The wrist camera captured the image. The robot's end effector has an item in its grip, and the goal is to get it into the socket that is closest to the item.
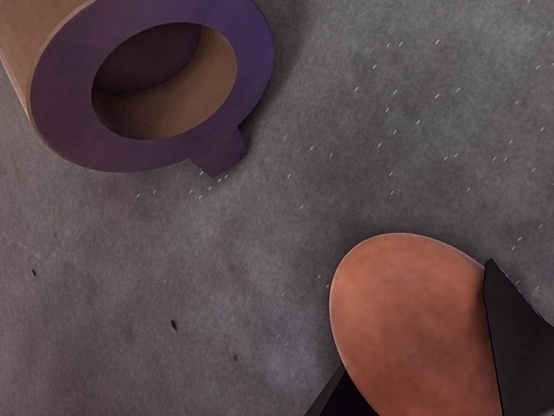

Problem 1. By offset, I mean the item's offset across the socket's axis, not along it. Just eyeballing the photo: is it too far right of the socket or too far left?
It's too far right.

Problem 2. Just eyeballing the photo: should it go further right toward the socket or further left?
It should go further left.

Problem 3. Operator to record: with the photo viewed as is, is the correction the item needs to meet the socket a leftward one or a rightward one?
Leftward

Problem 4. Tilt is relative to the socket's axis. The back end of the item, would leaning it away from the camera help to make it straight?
No

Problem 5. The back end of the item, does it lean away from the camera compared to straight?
Yes

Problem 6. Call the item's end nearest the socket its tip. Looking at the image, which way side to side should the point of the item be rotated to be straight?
Right

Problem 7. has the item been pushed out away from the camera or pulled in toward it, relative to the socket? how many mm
pushed out away from the camera, 6.7 mm
